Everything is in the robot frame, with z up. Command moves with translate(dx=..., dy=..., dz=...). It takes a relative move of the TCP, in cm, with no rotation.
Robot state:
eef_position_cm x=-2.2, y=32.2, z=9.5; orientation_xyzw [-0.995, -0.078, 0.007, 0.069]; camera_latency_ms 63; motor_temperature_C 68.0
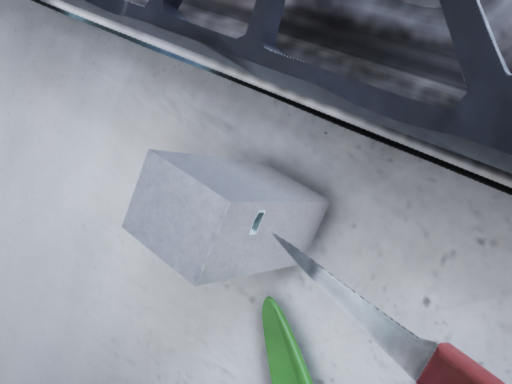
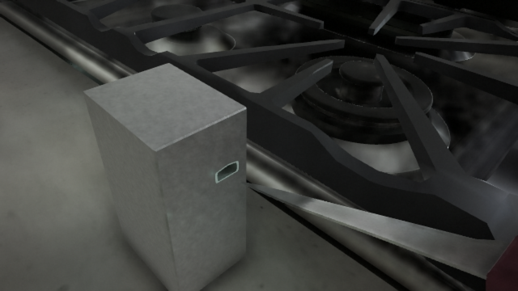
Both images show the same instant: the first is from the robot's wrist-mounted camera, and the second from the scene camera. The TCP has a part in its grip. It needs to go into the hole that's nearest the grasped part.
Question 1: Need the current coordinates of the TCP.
x=-2.2, y=32.2, z=9.5
